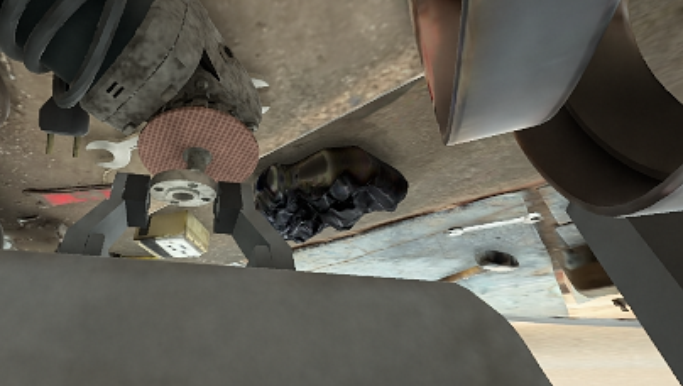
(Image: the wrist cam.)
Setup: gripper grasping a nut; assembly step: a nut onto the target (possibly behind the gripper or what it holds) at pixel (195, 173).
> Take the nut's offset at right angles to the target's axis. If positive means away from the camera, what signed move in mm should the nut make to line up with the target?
+9.8 mm

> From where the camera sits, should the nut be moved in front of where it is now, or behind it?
behind

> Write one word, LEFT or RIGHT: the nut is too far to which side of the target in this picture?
LEFT

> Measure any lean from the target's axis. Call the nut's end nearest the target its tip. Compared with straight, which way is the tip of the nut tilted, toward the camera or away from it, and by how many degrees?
Toward the camera, 12°

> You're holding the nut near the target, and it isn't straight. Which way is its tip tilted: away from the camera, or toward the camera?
toward

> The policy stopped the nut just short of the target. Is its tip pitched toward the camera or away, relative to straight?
Its tip is pitched toward the camera.
